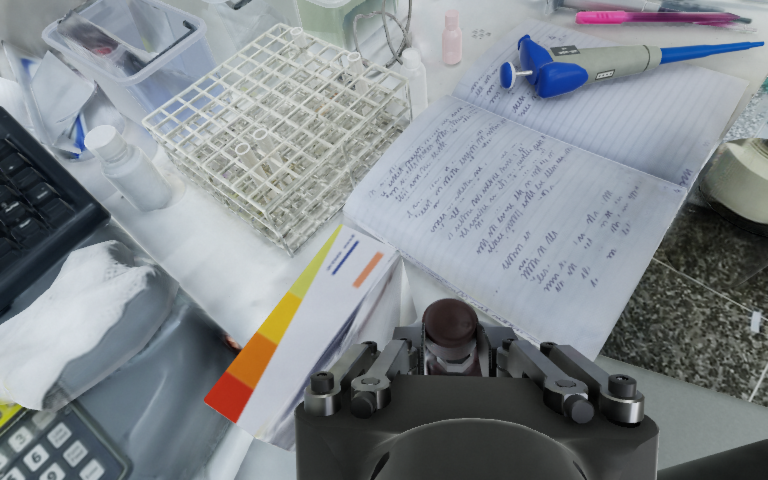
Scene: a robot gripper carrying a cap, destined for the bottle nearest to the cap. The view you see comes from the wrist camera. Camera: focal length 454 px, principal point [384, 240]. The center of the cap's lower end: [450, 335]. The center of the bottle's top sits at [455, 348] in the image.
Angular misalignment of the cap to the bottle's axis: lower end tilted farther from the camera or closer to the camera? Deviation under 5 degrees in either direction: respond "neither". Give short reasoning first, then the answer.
If it were straight, the cap would be seen about 20° from end-on
It's seen about 27° from end-on
Its upper end leans 27 - 20 = 7° farther from the camera, so its lower end points closer to the camera
So: closer
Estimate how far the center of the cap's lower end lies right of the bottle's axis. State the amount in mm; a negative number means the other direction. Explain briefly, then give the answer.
Lower end at [450, 335], bottle at [455, 348]
Gap along the axis ≈ 32.9 mm
Pushed straight on, it lands at [450, 356]
Its miss has a component of 4.8 px left
Scale that way ≈ 1.77 px/mm
Offset = 4.8 / 1.77 = 2.7 mm
So: -2.7
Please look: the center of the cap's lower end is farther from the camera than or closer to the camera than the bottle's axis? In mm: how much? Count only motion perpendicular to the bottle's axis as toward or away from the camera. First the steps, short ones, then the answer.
Lower end at [450, 335], bottle at [455, 348]
Gap along the axis ≈ 32.9 mm
Pushed straight on, it lands at [450, 356]
Its miss has a component of 8.3 px closer to the camera
Scale that way ≈ 1.71 px/mm
Offset = 8.3 / 1.71 = 4.9 mm
So: closer, 4.9 mm
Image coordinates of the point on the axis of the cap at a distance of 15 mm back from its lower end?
[450, 320]
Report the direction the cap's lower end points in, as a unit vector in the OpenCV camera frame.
[0.10, 0.63, 0.77]
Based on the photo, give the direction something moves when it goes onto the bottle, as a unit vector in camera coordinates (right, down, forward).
[0.13, 0.53, 0.84]
